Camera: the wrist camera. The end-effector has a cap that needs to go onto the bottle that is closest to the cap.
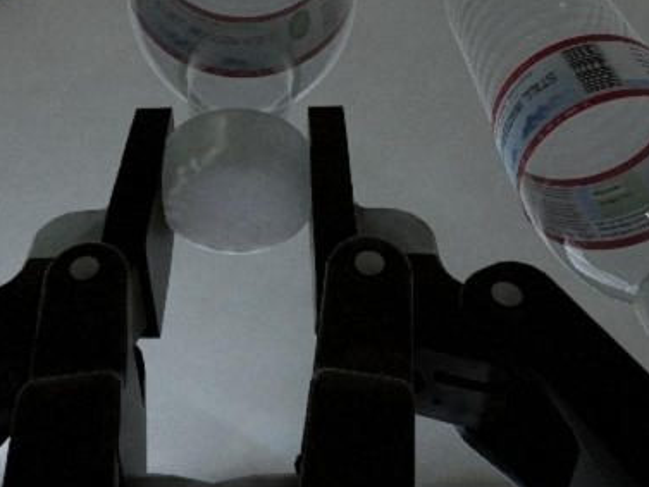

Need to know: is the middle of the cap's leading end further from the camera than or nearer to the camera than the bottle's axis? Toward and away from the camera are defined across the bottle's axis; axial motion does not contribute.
nearer
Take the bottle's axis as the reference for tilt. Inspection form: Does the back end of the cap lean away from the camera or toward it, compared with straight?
The back end leans 7° away from the camera.
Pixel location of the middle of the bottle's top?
(239,103)
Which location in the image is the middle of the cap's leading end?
(237,161)
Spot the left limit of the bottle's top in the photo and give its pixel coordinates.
(185,101)
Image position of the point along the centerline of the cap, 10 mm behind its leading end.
(235,202)
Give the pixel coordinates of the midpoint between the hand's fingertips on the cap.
(239,143)
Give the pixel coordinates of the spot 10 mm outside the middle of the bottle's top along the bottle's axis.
(237,131)
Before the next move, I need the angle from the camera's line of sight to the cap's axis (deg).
47
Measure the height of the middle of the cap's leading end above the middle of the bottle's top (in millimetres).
22.8
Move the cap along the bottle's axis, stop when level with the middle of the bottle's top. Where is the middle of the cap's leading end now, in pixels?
(240,93)
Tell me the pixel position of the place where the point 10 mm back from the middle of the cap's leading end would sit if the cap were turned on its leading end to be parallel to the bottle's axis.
(236,197)
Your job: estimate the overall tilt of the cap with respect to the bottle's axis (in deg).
7
